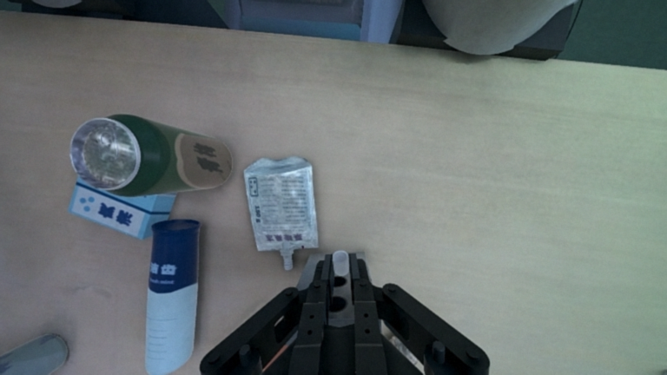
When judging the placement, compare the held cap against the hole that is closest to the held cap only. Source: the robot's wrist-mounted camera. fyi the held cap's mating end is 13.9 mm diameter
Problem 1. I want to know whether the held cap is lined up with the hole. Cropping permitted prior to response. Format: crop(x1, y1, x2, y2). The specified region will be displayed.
crop(290, 220, 390, 320)
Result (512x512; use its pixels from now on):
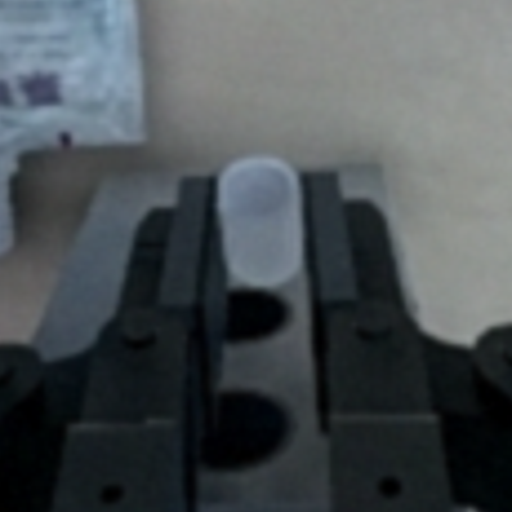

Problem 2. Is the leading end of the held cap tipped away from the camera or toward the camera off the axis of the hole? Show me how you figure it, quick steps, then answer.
If it were straight, the held cap would be seen about 63° from end-on
It's seen about 40° from end-on
Its tail end leans 63 - 40 = 23° toward the camera, so its leading end points away from the camera
So: away

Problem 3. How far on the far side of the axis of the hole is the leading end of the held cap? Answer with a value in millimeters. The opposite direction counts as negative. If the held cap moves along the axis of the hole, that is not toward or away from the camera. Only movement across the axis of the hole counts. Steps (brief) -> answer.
Leading end at (264, 258), hole at (239, 314)
Gap along the axis ≈ 13.6 mm
Pushed straight in, it lands at (269, 331)
Its miss has a component of 19.2 px toward the camera
Scale that way ≈ 3.01 px/mm
Offset = 19.2 / 3.01 = 6.4 mm
So: -6.4
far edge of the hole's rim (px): (238, 290)
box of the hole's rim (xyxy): [190, 289, 287, 342]
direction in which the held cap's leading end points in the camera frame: [0.08, 0.88, 0.46]
